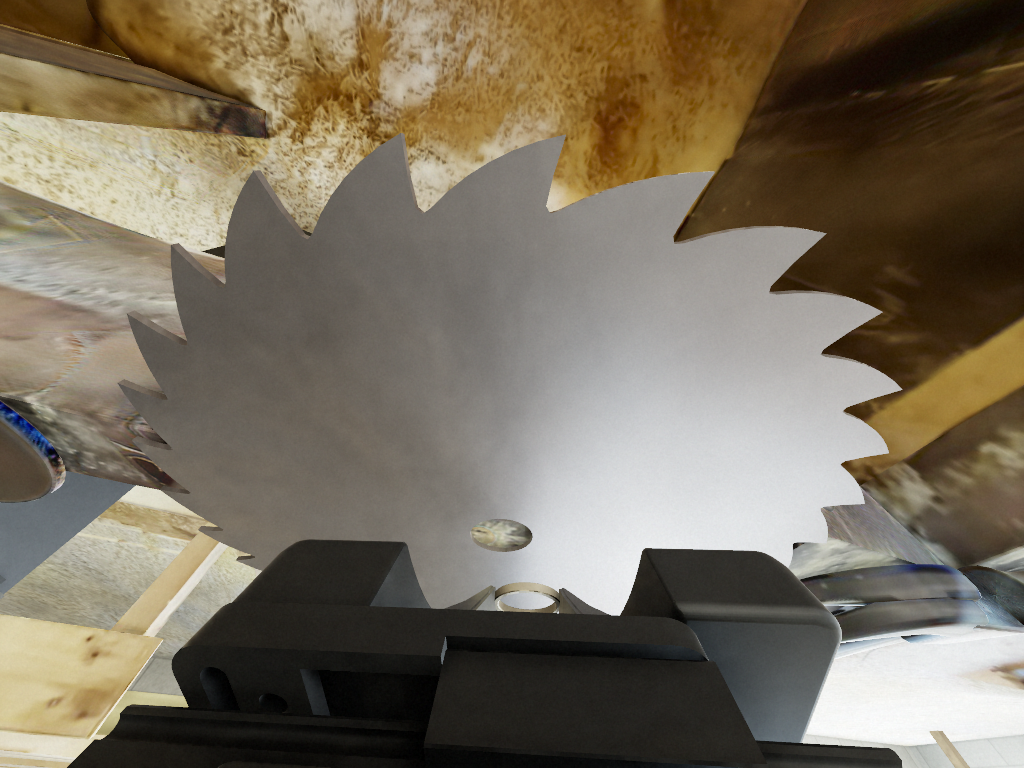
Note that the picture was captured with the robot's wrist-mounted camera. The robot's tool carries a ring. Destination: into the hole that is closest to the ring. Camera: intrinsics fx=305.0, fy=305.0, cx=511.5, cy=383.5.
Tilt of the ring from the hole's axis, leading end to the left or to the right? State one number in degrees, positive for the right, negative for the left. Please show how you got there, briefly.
Leading end at [527, 597]
10 mm back along its center line: [527, 624]
If it were straight, that would be at [527, 624]
The difference has a component of 0.4 px to the left
At about 2.35 px/mm, that's 0.4 / 2.35 = 0.2 mm
Its tail end leans asin(0.2 / 10) = 1° that way, so its leading end points to the right
Answer: 1
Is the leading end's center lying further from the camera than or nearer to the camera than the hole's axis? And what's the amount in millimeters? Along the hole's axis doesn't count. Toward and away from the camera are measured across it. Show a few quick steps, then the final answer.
Leading end at [527, 597], hole at [501, 536]
Gap along the axis ≈ 21.5 mm
Pushed straight in, it lands at [526, 549]
Its miss has a component of 12.1 px further from the camera
Scale that way ≈ 1.03 px/mm
Offset = 12.1 / 1.03 = 11.7 mm
Answer: further, 11.7 mm
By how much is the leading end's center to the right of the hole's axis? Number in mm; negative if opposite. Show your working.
Leading end at [527, 597], hole at [501, 536]
Gap along the axis ≈ 21.5 mm
Pushed straight in, it lands at [526, 549]
Its miss has a component of 25.3 px to the right
Scale that way ≈ 2.0 px/mm
Offset = 25.3 / 2.0 = 12.6 mm
Answer: 12.6
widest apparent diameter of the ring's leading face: 67 px
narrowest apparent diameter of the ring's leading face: 29 px
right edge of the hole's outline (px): [532, 537]
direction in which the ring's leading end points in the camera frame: [0.04, -0.56, 0.83]
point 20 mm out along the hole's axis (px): [499, 581]
